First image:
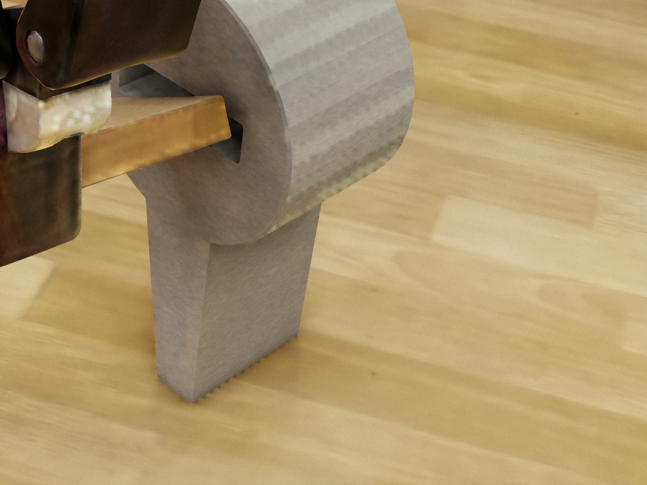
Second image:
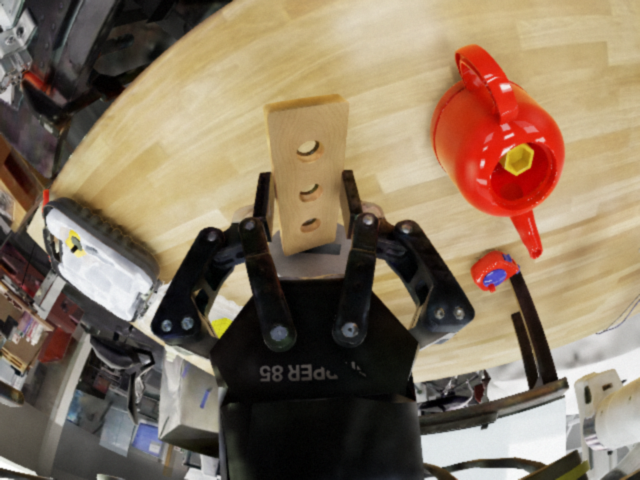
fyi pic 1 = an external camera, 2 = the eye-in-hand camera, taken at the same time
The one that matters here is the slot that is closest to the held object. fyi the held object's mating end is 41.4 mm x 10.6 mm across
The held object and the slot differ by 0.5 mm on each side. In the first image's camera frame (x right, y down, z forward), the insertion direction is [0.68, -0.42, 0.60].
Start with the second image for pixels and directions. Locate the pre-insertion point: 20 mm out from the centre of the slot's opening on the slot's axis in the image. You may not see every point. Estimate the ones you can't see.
(313, 228)

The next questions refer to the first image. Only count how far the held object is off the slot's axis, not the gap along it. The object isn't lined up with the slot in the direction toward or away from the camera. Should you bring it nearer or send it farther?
Farther

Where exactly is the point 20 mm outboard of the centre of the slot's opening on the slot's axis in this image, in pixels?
(111, 138)

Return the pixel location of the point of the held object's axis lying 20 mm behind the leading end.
(104, 136)

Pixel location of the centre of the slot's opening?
(178, 106)

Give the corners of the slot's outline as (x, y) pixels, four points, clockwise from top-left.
(118, 47), (243, 125), (240, 167), (119, 88)

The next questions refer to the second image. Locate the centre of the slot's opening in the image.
(313, 247)

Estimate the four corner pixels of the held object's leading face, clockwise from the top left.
(282, 247), (330, 232), (335, 241), (286, 257)

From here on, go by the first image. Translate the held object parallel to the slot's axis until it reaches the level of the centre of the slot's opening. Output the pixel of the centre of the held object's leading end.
(187, 108)

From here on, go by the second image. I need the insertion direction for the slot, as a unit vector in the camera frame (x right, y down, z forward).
[-0.01, 0.71, 0.71]

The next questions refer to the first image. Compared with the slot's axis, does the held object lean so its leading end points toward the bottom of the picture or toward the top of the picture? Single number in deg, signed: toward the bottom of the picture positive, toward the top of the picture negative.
7

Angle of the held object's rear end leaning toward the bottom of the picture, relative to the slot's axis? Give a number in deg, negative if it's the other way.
-7

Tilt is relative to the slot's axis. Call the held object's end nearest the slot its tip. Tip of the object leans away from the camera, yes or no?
Yes

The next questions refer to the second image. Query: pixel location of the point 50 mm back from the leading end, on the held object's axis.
(308, 197)

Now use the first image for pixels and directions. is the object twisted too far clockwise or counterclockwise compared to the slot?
counterclockwise

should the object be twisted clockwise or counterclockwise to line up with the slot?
clockwise

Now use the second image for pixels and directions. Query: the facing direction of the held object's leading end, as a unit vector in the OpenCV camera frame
[-0.02, 0.60, 0.80]

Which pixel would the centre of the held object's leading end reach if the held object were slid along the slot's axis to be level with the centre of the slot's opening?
(309, 248)

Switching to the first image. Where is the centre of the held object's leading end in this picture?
(173, 115)

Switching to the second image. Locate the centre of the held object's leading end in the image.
(309, 244)

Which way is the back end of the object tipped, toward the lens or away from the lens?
Toward the lens

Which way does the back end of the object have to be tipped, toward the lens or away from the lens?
Away from the lens
